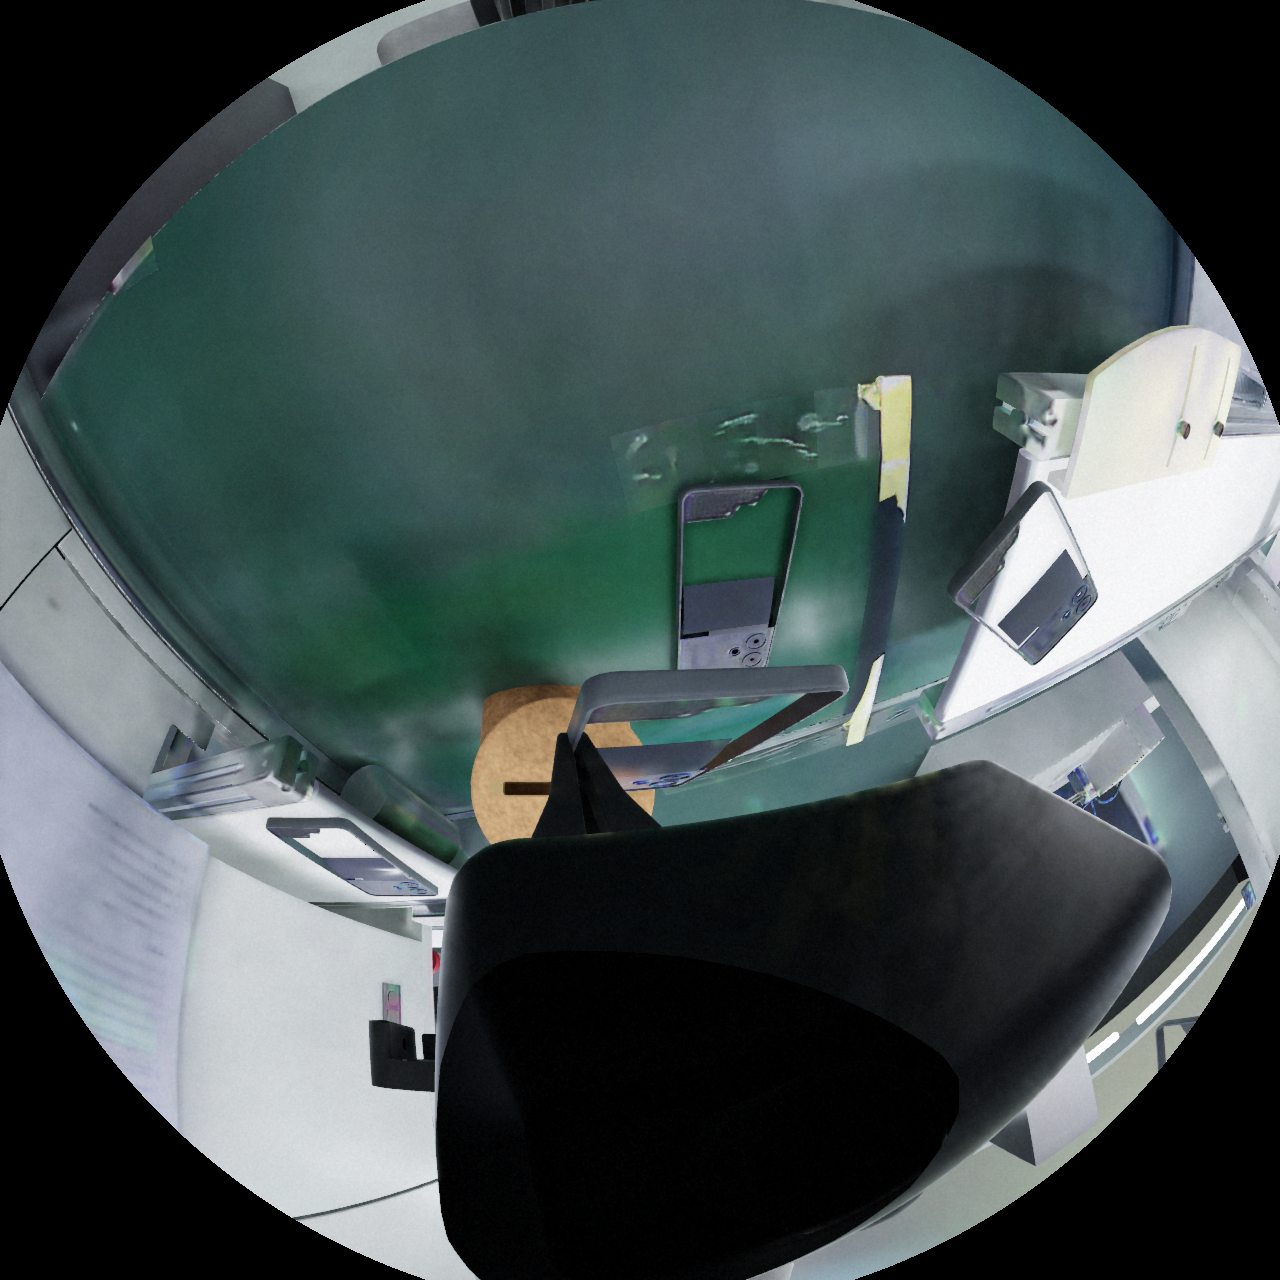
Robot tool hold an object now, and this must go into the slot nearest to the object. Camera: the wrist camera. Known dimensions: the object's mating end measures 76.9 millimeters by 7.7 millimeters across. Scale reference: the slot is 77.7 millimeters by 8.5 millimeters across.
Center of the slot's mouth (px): [564, 788]
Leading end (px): [616, 786]
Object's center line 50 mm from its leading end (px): [635, 769]
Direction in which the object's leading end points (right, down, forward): [-0.22, 0.46, 0.86]
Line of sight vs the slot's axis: 4.3 degrees
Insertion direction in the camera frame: [-0.23, 0.32, 0.92]
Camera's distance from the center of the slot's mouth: 30.1 cm

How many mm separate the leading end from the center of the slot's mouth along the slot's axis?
Can't tell exactly from nearly end-on: roughly 19 to 50 mm. A side view would help.
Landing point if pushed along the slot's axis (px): [607, 787]
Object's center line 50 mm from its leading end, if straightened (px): [636, 784]

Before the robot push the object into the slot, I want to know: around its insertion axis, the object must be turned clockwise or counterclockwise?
Clockwise

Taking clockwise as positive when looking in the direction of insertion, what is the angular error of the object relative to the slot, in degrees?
-2.2°

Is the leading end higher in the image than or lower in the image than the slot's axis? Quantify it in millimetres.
Higher, 1.5 mm

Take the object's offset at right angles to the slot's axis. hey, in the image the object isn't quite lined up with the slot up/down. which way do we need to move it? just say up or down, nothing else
down

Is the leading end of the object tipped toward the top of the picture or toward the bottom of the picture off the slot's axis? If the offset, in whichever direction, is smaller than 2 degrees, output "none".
Down

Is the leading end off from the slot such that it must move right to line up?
No

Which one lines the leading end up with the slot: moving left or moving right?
Left
